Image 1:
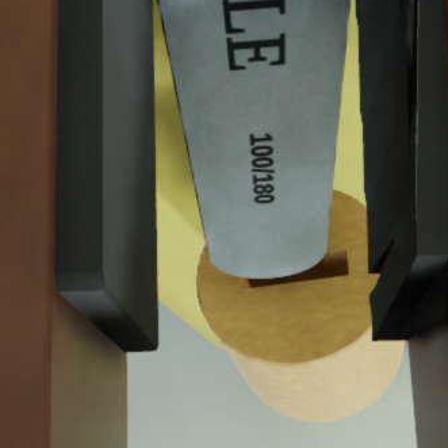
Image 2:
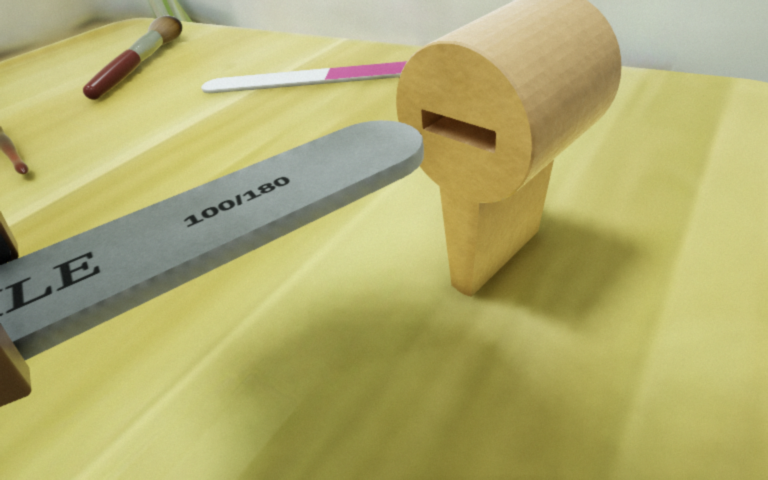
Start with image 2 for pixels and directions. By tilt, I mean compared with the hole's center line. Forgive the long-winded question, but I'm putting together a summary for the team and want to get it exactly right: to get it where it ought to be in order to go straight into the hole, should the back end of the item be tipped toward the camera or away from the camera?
Toward

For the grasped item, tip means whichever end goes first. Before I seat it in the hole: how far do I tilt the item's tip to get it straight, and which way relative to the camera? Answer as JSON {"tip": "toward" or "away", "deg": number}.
{"tip": "away", "deg": 6}

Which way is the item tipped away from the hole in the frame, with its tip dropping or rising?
dropping

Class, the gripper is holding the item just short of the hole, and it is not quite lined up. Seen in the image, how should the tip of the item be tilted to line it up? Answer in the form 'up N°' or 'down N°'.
up 7°

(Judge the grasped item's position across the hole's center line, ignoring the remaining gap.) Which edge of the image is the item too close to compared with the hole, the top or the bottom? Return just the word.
top

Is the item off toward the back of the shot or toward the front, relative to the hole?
Toward the front

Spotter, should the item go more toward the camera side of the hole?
No
